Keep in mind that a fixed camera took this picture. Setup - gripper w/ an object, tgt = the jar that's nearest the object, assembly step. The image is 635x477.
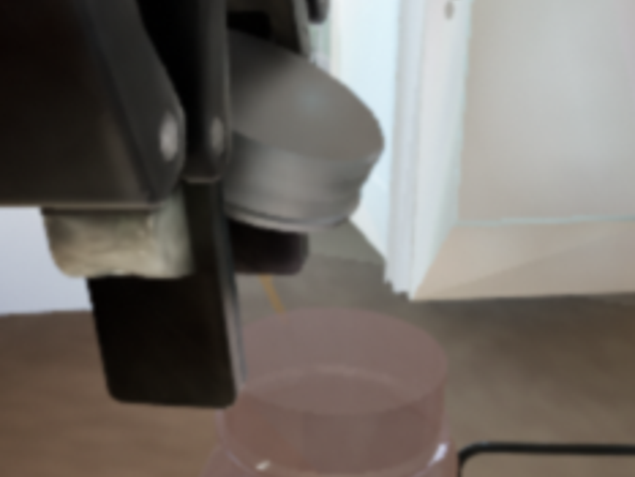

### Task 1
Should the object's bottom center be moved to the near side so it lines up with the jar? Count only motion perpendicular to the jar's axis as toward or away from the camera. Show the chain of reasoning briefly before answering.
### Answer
Bottom at (236, 149), jar at (332, 354)
Gap along the axis ≈ 32.8 mm
Pushed straight on, it lands at (241, 327)
Its miss has a component of 26.8 px to the far side
Scale that way ≈ 2.69 px/mm
Offset = 26.8 / 2.69 = 10.0 mm
Answer: Yes

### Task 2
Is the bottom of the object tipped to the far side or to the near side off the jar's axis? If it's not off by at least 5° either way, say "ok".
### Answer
Far side

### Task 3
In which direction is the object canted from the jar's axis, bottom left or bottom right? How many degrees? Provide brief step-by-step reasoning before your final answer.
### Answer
Bottom at (236, 149)
10 mm back along its center line: (258, 96)
If it were straight, that would be at (234, 88)
The difference has a component of 24.9 px right
At about 6.27 px/mm, that's 24.9 / 6.27 = 4.0 mm
Its back end leans asin(4.0 / 10) = 24° that way, so its bottom points left
Answer: Left, 24°

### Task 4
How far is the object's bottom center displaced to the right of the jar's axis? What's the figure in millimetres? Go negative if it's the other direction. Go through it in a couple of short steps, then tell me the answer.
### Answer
Bottom at (236, 149), jar at (332, 354)
Gap along the axis ≈ 32.8 mm
Pushed straight on, it lands at (241, 327)
Its miss has a component of 91.2 px left
Scale that way ≈ 5.77 px/mm
Offset = 91.2 / 5.77 = 15.8 mm
Answer: -15.8
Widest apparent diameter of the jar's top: 226 px
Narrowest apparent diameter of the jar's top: 107 px
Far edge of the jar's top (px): (327, 306)
